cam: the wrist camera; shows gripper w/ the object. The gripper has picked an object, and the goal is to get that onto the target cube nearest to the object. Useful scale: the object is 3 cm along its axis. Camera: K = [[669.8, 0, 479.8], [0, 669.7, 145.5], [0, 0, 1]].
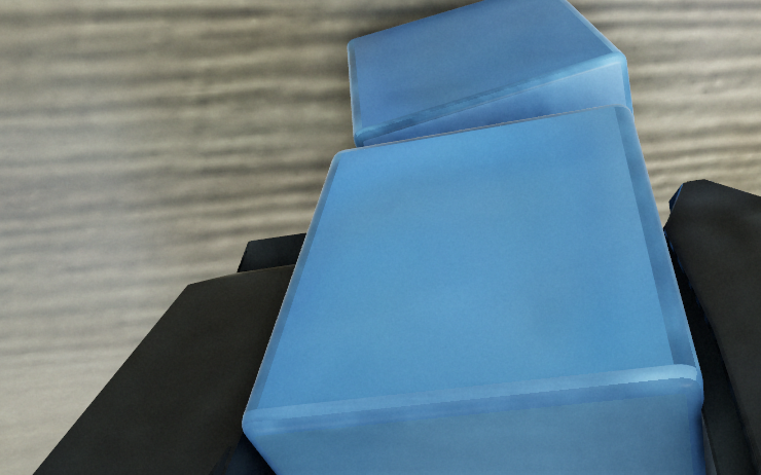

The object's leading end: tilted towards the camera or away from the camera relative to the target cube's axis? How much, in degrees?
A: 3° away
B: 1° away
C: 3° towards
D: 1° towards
C
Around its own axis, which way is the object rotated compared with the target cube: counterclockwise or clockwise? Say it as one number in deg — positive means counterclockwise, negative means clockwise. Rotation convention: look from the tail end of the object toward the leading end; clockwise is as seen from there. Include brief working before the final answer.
Across its leading end, its midline runs from (375, 249) to (642, 210)
Matched to the target cube, that would run from (375, 249) to (642, 210)
So it's rolled about 0°
Answer: 0
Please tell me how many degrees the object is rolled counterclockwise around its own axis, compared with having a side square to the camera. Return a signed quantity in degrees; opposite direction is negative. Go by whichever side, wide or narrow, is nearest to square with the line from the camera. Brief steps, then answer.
Across its leading end, its midline runs from (375, 249) to (642, 210)
Square to the camera, that would run from (369, 228) to (642, 232)
So it's rolled about 12° counterclockwise
Answer: 12
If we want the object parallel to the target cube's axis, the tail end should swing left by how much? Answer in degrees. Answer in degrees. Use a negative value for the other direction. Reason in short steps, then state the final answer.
Leading end at (504, 230)
20 mm back along its center line: (503, 396)
If it were straight, that would be at (560, 373)
The difference has a component of 62.2 px left
At about 12.1 px/mm, that's 62.2 / 12.1 = 5.1 mm
Its tail end leans asin(5.1 / 20) = 15° that way, so its leading end points right
Answer: -15
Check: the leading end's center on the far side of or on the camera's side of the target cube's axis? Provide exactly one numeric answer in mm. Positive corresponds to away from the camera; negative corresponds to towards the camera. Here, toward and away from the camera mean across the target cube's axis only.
-1.4
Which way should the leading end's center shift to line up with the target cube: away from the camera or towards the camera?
away
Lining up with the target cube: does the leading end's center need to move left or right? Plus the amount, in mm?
right, 2.6 mm
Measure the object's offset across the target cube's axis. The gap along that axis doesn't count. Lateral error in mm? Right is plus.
-2.6 mm
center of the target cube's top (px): (520, 208)
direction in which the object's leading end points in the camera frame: [0.03, -0.59, 0.80]
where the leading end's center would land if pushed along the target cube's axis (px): (496, 207)
